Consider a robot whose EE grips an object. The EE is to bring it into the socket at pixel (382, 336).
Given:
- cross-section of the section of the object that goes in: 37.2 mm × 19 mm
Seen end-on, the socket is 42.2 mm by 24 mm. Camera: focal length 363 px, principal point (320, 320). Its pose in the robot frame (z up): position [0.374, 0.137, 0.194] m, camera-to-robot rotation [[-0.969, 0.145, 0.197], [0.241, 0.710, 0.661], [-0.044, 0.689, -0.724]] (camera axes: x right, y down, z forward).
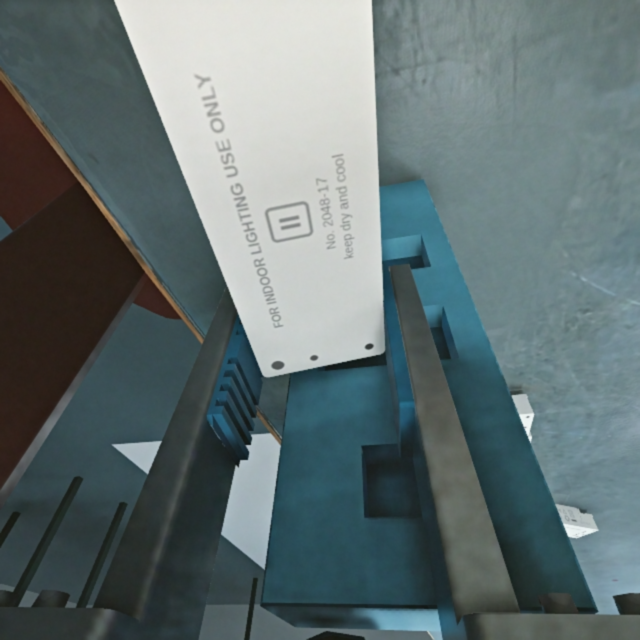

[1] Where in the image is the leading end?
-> (320, 344)

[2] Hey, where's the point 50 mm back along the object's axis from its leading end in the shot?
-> (288, 192)

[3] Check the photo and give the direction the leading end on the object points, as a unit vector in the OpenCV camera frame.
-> [0.15, 0.73, 0.66]

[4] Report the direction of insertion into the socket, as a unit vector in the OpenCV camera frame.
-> [0.20, 0.72, 0.67]

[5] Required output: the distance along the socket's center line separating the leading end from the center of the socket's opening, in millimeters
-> 3.8 mm

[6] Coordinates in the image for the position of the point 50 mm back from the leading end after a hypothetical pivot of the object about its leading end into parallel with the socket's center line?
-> (276, 195)

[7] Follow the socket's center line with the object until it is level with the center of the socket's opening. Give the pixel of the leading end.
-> (322, 351)

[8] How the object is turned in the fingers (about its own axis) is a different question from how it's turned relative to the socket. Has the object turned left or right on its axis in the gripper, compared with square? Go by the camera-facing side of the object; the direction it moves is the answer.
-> right

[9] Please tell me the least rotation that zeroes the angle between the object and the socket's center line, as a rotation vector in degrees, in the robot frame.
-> [-1, 0, 3]

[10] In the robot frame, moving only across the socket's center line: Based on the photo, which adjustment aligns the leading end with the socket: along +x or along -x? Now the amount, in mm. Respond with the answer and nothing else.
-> -x, 19.7 mm

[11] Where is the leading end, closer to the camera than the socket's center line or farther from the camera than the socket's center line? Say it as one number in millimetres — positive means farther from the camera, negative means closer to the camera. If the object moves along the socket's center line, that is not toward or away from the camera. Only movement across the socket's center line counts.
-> -1.4

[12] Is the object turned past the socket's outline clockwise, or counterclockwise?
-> counterclockwise

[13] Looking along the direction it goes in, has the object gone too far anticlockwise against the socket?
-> Yes

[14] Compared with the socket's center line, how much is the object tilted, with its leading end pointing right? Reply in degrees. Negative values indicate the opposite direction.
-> -3

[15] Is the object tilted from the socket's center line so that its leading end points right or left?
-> left

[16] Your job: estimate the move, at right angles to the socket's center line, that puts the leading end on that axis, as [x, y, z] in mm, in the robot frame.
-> [-19.7, 0.8, -4.0]

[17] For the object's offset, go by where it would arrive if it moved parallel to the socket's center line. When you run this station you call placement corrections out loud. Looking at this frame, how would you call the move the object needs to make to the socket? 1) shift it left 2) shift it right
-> 2

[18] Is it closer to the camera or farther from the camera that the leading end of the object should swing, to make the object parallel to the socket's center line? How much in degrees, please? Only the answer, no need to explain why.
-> farther, 1 degree
